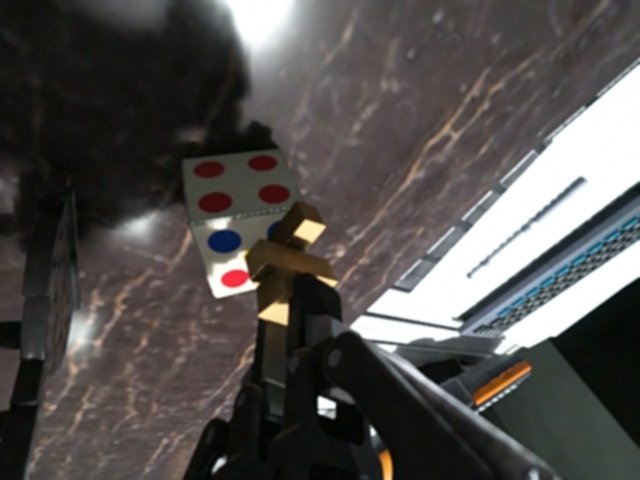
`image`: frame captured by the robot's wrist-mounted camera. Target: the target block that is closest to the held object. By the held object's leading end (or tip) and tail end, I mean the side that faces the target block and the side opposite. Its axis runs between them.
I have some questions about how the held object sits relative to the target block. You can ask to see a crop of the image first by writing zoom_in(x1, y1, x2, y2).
zoom_in(220, 210, 400, 390)
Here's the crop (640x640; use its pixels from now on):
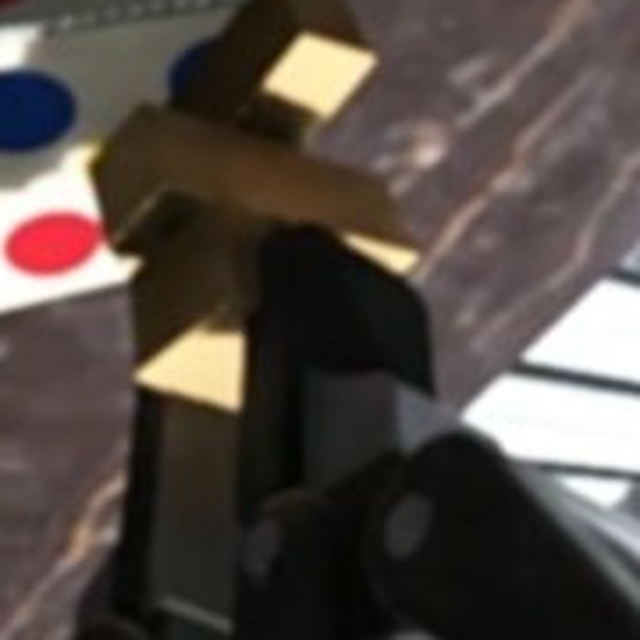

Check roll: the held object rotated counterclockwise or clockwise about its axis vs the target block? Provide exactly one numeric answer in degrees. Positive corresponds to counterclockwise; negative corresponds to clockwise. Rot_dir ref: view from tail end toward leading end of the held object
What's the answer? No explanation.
-10

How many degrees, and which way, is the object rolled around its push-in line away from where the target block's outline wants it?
10° clockwise.

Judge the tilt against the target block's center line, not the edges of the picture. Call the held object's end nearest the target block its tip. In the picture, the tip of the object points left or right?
right

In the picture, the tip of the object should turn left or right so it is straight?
left

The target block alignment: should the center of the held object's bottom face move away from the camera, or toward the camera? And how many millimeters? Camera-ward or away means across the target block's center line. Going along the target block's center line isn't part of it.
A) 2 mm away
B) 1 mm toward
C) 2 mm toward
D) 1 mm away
C

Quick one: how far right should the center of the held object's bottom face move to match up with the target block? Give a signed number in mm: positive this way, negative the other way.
1

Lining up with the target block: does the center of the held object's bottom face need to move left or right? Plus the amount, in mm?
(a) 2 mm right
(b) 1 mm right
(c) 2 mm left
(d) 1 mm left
b

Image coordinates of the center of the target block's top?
[271, 255]

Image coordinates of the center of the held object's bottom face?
[275, 285]

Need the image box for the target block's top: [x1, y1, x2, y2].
[102, 184, 421, 315]

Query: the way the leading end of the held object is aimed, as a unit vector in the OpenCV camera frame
[-0.18, -0.71, 0.68]

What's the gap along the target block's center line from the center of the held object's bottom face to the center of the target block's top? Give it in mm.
3 mm

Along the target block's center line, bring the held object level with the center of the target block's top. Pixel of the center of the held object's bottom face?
[269, 268]

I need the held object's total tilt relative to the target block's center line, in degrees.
7 degrees
